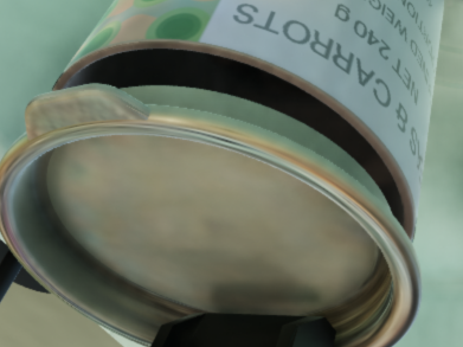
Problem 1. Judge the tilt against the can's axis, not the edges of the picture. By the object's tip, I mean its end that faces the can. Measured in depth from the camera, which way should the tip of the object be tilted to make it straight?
Toward the camera
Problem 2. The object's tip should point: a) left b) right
b
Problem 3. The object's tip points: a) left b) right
a
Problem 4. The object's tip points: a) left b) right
a
